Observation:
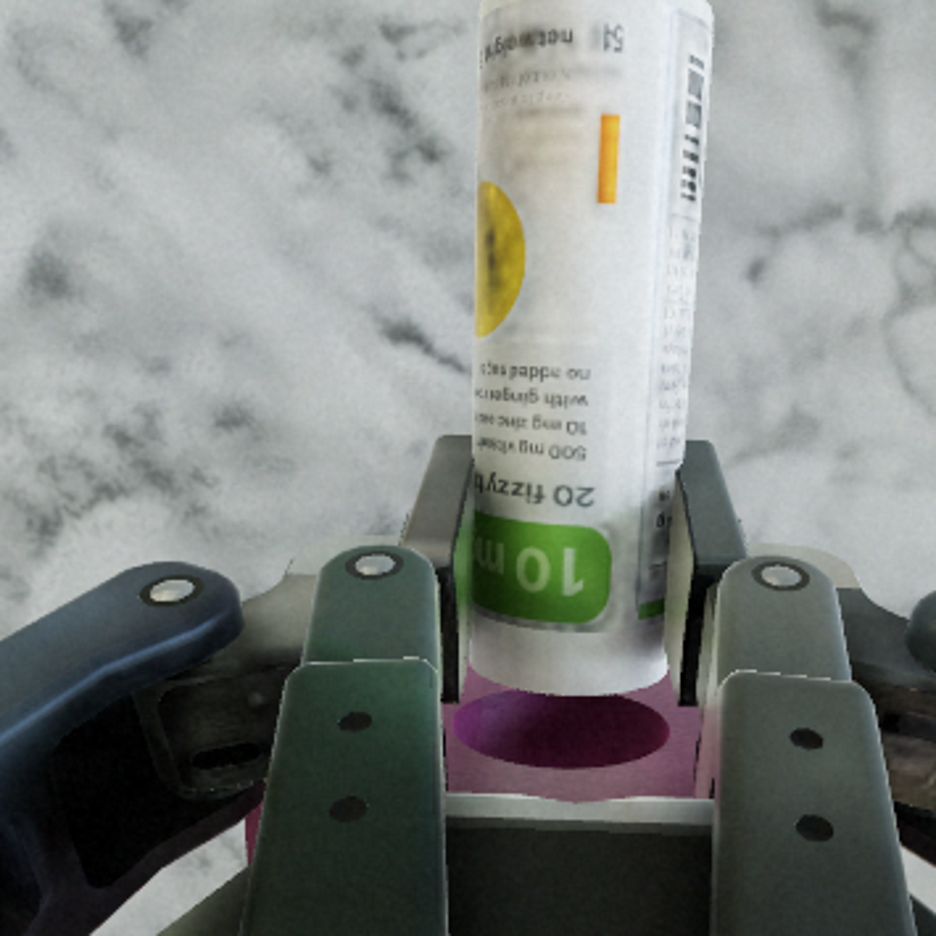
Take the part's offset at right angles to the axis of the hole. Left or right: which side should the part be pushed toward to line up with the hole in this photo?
left

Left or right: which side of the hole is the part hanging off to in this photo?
right

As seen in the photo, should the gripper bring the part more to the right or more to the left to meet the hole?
It should bring it more to the left.

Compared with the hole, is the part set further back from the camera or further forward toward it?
Further back
